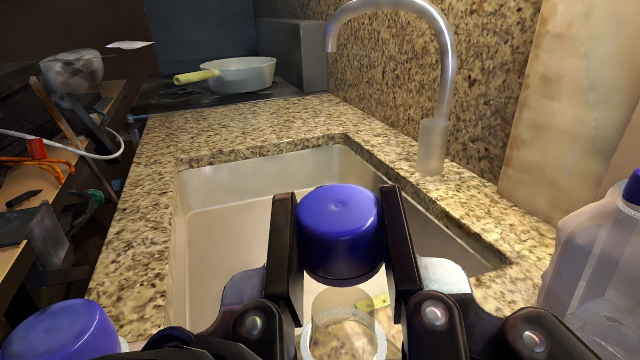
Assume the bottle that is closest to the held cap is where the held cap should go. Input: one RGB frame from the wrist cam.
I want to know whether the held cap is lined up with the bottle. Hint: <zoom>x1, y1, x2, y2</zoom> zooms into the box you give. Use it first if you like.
<zoom>270, 160, 460, 350</zoom>
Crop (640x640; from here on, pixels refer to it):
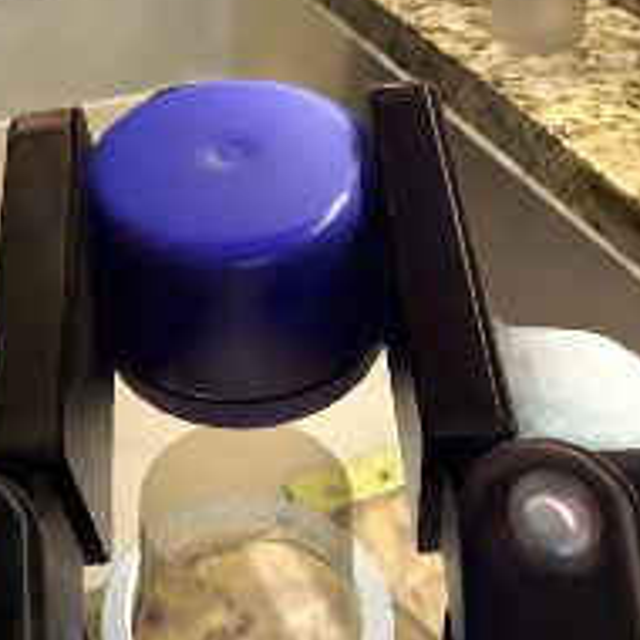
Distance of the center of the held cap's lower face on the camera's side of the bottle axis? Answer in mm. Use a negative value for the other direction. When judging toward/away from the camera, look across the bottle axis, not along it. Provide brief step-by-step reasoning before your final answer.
Leading end at (244, 319), bottle at (245, 495)
Gap along the axis ≈ 19.1 mm
Pushed straight on, it lands at (245, 454)
Its miss has a component of 40.2 px farther from the camera
Scale that way ≈ 7.08 px/mm
Offset = 40.2 / 7.08 = 5.7 mm
Answer: -5.7
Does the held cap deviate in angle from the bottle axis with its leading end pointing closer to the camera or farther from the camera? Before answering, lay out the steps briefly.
If it were straight, the held cap would be seen about 50° from end-on
It's seen about 45° from end-on
Its back end leans 50 - 45 = 5° closer to the camera, so its leading end points farther from the camera
Answer: Farther
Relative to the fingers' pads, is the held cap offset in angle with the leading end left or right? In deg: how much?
Left, 1°
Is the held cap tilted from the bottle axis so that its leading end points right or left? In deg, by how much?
Right, 4°
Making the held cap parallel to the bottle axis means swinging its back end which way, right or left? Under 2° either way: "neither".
Right
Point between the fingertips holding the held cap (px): (231, 148)
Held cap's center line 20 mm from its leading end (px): (230, 167)
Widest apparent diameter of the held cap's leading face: 286 px
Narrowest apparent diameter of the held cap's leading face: 209 px
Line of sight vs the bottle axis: 42°
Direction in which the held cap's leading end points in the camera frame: [0.10, 0.84, 0.54]
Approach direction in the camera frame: [0.04, 0.89, 0.46]
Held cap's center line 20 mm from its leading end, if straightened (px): (242, 154)
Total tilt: 7°
